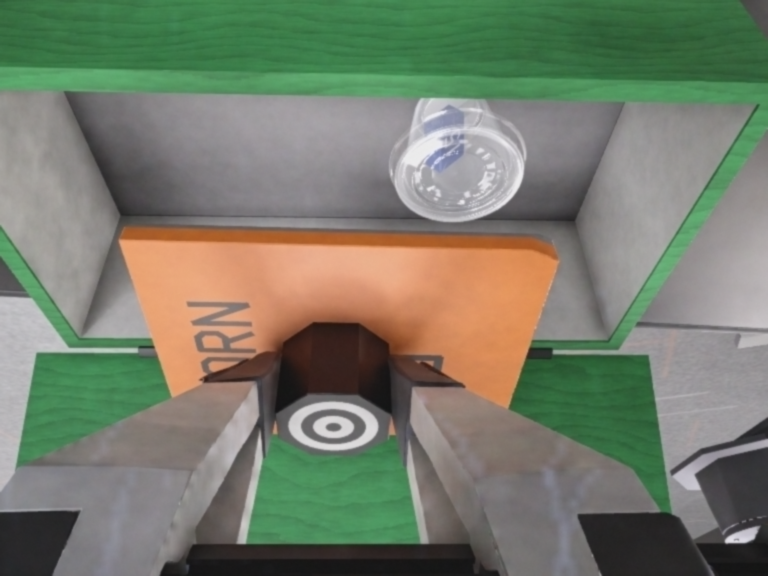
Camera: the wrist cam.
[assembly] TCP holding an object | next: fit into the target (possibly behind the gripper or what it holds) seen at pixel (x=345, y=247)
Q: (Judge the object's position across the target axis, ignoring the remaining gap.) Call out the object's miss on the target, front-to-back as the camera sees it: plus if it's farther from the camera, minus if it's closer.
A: +1.8 mm
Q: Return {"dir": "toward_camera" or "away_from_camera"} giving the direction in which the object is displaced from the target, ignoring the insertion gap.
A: {"dir": "away_from_camera"}
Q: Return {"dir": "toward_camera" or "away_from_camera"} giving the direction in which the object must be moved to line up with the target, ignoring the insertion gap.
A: {"dir": "toward_camera"}
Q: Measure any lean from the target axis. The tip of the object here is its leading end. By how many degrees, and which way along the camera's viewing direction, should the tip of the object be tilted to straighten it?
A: 8° toward the camera
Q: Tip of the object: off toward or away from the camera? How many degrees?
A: Away, 8°
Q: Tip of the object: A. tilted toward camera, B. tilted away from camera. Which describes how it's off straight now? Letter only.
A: B
